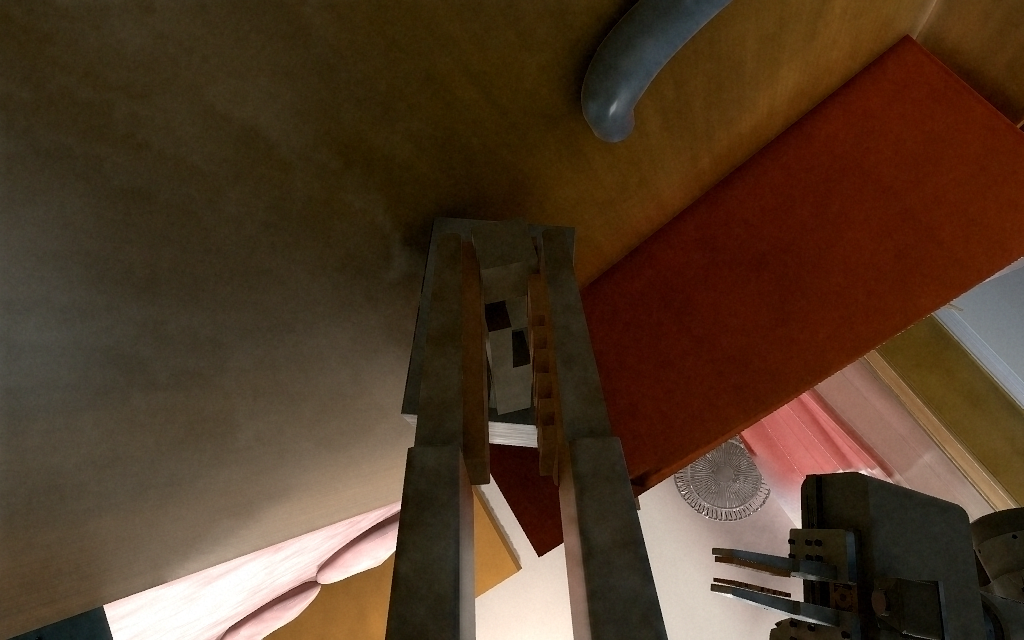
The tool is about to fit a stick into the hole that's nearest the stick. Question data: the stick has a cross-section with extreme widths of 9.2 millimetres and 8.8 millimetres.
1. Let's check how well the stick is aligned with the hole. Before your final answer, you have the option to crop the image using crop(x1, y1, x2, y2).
crop(450, 340, 570, 460)
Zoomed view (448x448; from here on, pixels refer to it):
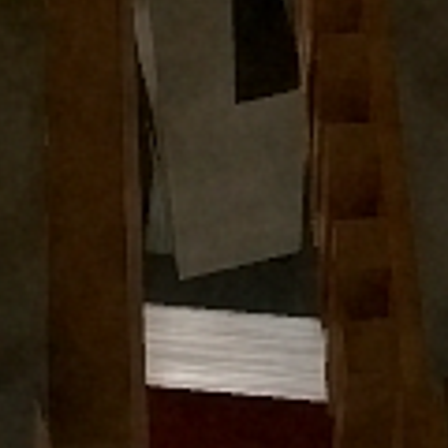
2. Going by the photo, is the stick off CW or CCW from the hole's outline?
It's off 19.1° CCW.
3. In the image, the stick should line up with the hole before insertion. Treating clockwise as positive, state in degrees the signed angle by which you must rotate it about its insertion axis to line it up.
+19.1°
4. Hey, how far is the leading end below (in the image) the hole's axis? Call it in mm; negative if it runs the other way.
+2.2
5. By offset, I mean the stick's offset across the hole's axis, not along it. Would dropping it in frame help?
No
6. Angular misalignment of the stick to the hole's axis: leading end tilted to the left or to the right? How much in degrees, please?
Right, 0.2°
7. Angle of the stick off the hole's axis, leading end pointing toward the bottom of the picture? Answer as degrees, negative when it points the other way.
+7.1
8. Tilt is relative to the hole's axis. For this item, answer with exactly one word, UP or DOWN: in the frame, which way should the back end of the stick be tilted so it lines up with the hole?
DOWN
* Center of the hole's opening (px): x=224, y=188
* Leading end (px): x=226, y=210
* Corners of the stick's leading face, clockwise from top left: x=154, y=171, x=271, y=144, x=300, y=251, x=180, y=279
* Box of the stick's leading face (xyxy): [154, 144, 300, 279]
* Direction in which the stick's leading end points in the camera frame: [0.01, 0.47, 0.88]
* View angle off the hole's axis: 13.4°
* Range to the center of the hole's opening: 15.7 cm
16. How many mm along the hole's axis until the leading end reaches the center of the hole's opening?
Can't tell exactly from nearly end-on: about 0 to 9 mm. A side view would settle it.
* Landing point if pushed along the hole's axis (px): x=226, y=216
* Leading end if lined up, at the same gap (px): x=223, y=182
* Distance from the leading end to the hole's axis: 2.2 mm
